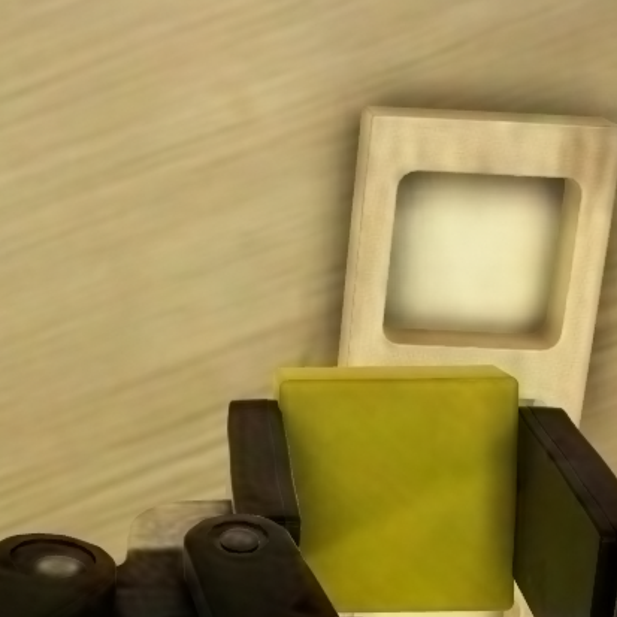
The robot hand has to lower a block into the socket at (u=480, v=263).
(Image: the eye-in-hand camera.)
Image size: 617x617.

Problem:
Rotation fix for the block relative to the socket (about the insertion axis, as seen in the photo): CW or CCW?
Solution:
CW
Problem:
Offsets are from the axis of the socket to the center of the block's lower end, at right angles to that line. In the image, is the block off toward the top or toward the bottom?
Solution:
Bottom
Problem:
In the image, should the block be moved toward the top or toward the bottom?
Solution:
Top
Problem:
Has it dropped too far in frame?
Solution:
Yes
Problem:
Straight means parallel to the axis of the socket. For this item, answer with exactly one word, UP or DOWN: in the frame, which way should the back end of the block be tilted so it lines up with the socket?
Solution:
DOWN
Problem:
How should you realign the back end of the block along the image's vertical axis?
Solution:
Tilt it down
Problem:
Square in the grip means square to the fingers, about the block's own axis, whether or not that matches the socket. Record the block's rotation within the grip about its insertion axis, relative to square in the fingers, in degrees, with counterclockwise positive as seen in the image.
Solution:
+2°
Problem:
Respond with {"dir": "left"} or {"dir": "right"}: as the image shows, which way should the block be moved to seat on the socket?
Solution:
{"dir": "right"}
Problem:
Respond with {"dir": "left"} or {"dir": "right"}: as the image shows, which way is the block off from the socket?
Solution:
{"dir": "left"}
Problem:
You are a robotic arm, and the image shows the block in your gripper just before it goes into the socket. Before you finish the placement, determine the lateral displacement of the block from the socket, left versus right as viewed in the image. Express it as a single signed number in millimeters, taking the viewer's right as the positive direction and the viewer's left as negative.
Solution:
-38.2 mm
